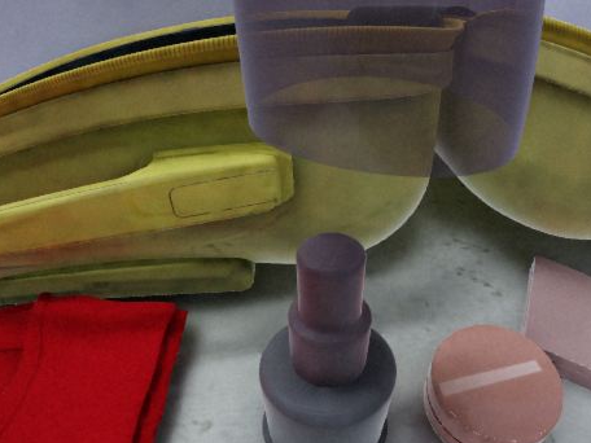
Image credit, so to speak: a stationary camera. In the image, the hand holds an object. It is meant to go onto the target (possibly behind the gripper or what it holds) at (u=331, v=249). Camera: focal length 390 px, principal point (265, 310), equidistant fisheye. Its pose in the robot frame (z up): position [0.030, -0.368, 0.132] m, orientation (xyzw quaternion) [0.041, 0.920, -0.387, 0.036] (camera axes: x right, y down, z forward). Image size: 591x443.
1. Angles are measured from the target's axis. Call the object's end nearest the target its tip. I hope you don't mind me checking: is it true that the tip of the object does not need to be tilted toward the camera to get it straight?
No
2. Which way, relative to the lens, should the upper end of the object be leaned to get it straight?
Away from the lens
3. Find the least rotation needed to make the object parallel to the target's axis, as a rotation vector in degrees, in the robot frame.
[5, -1, 0]
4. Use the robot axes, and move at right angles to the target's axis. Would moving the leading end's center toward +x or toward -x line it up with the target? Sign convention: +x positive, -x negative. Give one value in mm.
10.3
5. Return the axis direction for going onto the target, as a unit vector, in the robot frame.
[0.00, 0.00, -1.00]
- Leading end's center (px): (385, 111)
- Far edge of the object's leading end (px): (378, 77)
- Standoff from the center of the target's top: 31.2 mm
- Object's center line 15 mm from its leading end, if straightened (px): (385, 32)
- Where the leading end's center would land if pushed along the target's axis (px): (376, 247)
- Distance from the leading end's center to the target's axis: 10.3 mm
